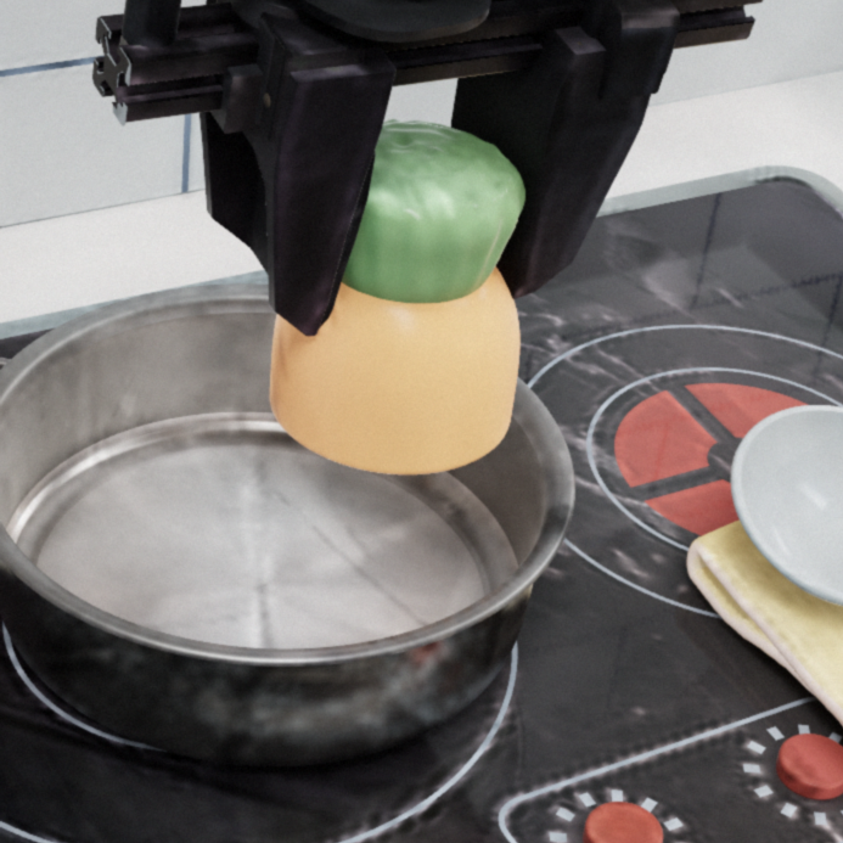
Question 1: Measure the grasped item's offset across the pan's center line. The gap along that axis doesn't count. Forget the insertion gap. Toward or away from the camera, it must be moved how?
Away from the camera
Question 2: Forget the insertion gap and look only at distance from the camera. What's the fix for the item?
Move it away from the camera.
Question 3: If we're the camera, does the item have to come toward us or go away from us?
away from us
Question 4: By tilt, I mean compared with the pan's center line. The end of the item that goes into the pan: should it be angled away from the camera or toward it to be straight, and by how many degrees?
Away from the camera, 4°
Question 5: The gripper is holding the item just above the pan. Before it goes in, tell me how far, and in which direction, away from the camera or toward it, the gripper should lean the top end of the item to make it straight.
4 degrees, toward the camera
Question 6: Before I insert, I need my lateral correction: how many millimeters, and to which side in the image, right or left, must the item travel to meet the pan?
17.8 mm, left
